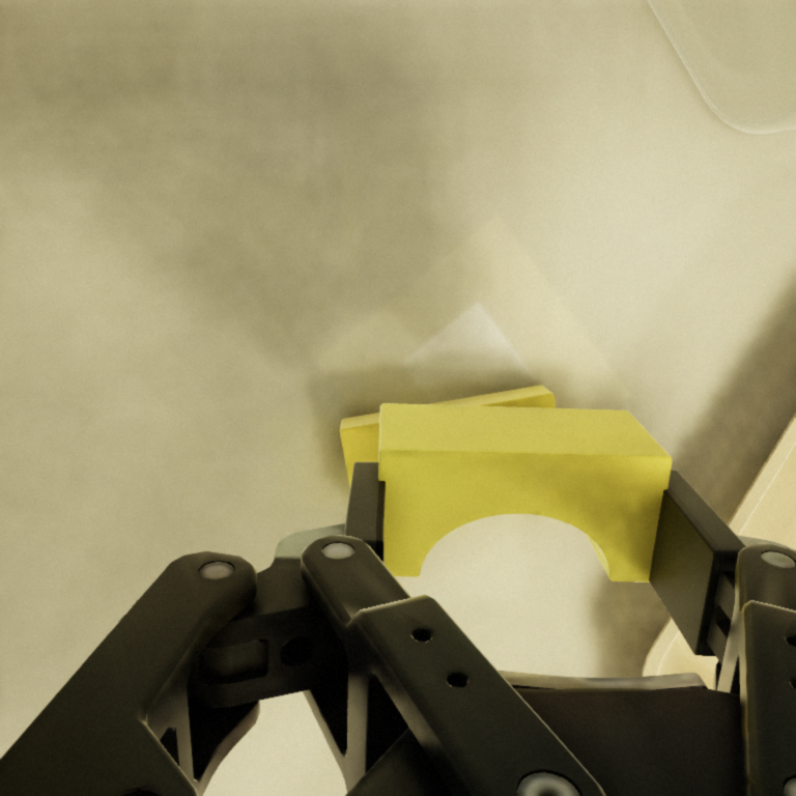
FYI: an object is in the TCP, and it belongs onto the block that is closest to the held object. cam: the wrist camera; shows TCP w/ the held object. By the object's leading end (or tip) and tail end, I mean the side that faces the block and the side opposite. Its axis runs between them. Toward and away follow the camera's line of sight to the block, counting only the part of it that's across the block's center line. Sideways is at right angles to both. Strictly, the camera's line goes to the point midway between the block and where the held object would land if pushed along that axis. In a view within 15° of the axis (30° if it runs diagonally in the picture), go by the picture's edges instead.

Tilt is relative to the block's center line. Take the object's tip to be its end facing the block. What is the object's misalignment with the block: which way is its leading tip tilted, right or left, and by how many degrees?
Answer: Right, 5 degrees

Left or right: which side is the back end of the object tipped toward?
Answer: Left

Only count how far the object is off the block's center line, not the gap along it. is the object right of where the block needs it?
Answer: yes

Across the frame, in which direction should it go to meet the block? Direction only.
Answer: left

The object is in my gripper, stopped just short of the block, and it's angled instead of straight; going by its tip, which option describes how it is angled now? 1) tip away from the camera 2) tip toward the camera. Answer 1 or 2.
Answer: 2

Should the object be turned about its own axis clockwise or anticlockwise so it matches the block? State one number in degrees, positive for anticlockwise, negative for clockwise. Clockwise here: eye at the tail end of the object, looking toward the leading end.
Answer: +11

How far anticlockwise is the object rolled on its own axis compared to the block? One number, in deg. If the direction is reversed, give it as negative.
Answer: -11

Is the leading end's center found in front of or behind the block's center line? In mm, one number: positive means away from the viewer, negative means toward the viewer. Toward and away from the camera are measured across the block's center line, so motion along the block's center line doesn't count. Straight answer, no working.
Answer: -2

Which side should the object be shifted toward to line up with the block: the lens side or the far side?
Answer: the far side

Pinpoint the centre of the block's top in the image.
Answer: [455, 462]

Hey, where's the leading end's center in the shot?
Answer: [500, 462]

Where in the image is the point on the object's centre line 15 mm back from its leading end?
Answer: [510, 489]

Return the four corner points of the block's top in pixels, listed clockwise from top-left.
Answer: [338, 429], [555, 392], [568, 495], [357, 531]

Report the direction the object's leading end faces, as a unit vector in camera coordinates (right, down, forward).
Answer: [-0.02, -0.31, 0.95]

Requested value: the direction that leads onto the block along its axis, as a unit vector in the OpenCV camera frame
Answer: [-0.04, -0.18, 0.98]

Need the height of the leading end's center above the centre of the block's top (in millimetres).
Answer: 24

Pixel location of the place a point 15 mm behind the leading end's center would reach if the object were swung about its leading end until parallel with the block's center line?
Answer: [512, 480]

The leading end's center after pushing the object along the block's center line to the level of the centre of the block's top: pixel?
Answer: [485, 439]
